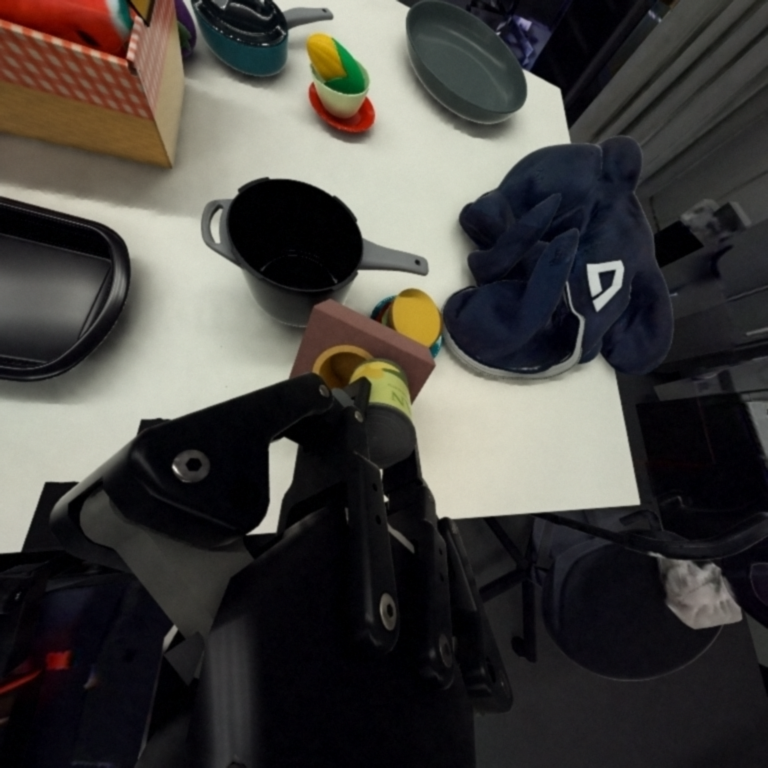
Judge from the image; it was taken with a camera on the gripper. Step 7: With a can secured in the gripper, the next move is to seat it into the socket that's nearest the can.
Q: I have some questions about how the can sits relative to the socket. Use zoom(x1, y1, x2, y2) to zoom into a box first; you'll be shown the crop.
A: zoom(290, 300, 480, 490)
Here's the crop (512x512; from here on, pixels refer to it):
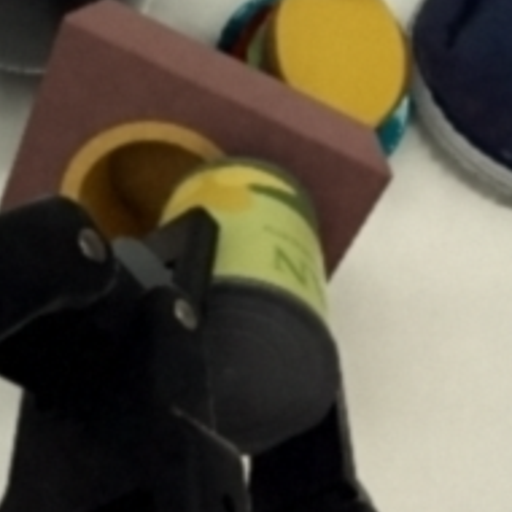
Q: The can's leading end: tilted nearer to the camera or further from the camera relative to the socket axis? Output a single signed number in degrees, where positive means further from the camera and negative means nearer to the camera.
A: -2
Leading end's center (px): (239,230)
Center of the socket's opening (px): (155,216)
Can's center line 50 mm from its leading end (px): (231,341)
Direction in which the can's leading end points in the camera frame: [0.02, -0.46, 0.89]
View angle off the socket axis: 26°
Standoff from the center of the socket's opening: 4.9 mm
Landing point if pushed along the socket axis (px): (240,223)
